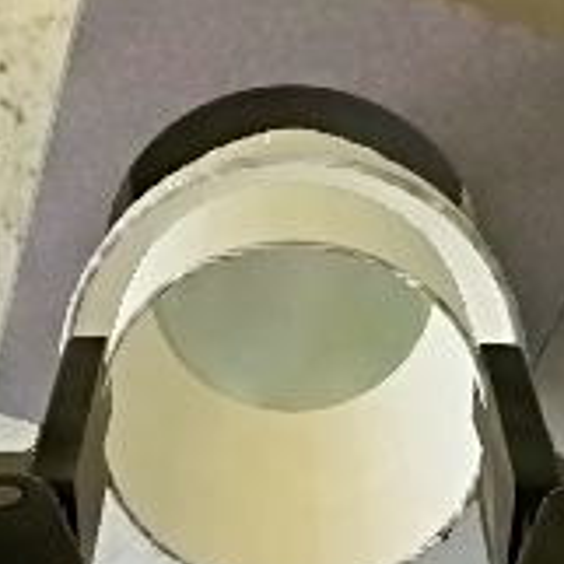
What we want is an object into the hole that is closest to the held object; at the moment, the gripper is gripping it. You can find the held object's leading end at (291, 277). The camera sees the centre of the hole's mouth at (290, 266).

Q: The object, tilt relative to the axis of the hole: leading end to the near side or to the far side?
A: far side
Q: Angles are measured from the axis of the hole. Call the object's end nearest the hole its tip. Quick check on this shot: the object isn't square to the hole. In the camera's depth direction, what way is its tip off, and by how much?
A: Away from the camera, 8°
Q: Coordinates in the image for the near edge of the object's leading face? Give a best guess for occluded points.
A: (300, 127)
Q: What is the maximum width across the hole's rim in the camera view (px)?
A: 374
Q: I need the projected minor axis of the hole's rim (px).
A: 334
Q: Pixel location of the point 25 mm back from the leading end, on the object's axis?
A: (291, 327)
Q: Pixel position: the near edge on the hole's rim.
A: (301, 85)
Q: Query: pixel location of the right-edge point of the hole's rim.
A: (478, 276)
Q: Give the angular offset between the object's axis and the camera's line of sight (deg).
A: 20
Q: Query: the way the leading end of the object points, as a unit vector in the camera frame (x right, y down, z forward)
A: [0.04, -0.42, 0.91]
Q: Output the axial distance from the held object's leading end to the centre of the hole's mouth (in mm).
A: 5
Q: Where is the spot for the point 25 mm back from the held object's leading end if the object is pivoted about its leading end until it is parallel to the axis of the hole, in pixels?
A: (288, 344)
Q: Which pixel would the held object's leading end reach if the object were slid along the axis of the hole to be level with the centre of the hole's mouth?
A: (292, 266)
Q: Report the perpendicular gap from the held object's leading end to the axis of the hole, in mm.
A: 0
